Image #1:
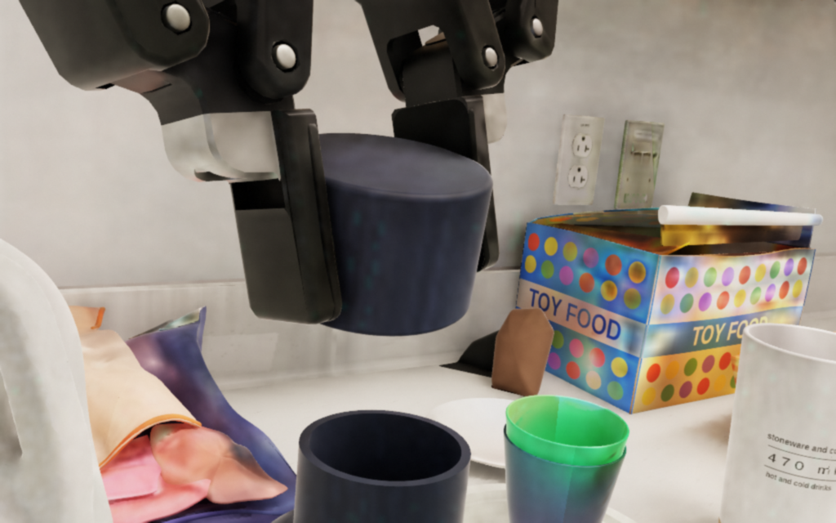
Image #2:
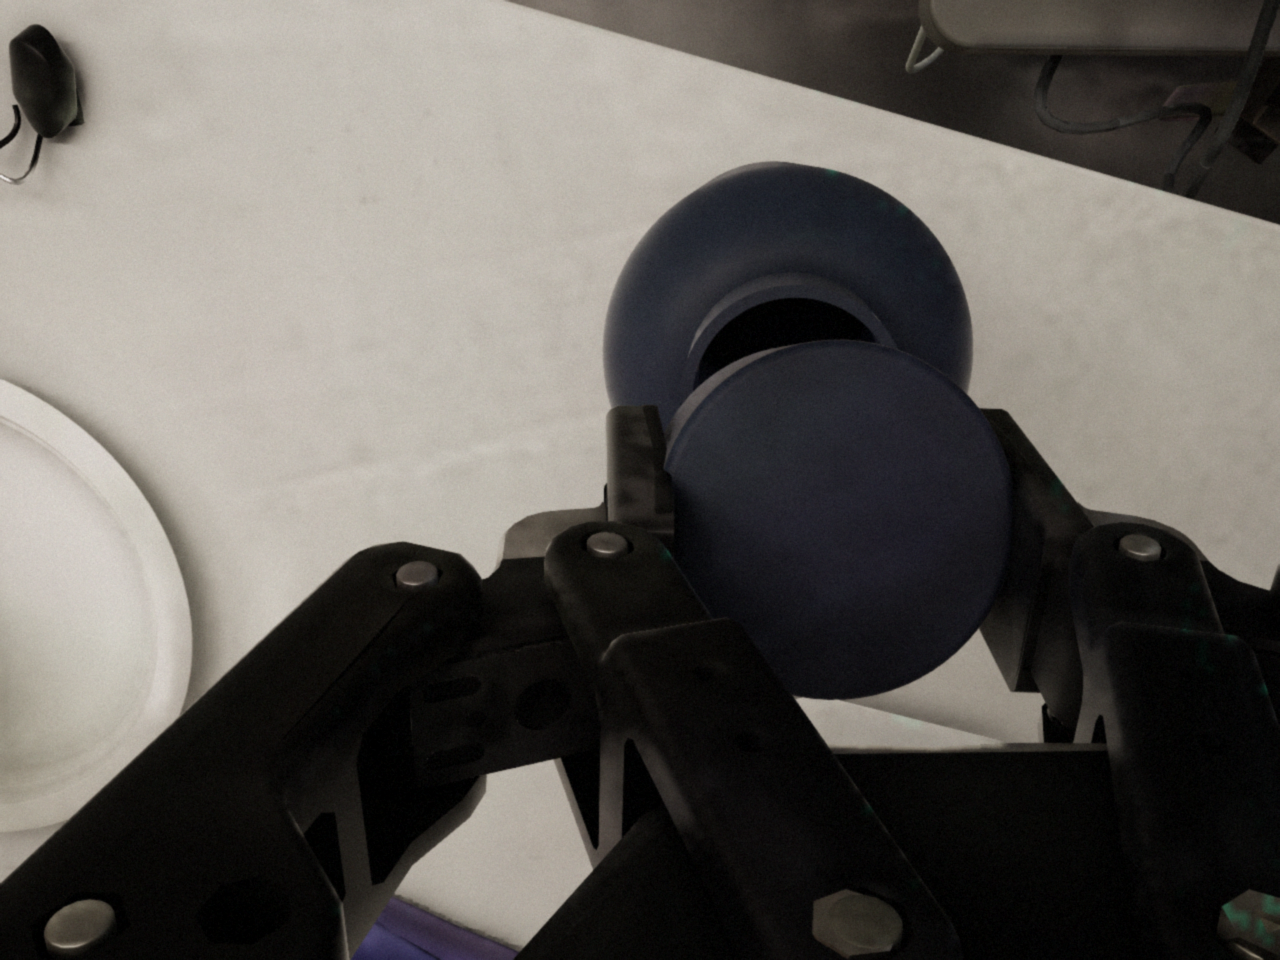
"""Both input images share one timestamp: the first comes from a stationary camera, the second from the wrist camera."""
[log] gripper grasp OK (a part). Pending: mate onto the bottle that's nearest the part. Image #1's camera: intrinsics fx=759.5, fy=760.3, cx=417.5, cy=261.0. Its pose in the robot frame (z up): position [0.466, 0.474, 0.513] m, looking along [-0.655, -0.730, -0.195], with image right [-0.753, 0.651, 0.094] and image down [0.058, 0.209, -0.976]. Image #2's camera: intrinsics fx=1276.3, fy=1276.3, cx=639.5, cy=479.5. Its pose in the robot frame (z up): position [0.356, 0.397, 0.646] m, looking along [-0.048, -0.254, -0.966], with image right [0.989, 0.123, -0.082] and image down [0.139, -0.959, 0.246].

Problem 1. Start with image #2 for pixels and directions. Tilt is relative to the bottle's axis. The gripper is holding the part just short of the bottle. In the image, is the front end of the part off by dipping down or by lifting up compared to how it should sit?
down
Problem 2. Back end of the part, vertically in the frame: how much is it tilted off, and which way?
10°, up
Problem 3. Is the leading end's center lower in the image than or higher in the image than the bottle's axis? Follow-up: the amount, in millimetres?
8.1 mm lower
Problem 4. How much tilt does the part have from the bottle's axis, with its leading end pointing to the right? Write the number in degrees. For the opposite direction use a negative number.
-6
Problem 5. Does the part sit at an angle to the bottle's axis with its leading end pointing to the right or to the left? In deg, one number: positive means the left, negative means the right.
6
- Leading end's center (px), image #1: [370, 289]
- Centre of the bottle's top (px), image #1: [385, 443]
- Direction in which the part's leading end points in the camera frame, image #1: [-0.15, 0.91, 0.38]
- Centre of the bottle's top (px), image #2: [793, 399]
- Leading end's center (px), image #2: [801, 499]
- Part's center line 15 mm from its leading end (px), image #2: [819, 511]
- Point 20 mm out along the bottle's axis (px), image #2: [798, 424]
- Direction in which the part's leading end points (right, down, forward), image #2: [-0.03, -0.08, 1.00]
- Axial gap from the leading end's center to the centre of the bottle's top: 31.9 mm
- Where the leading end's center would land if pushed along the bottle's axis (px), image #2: [793, 448]
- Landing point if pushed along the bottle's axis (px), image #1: [358, 431]
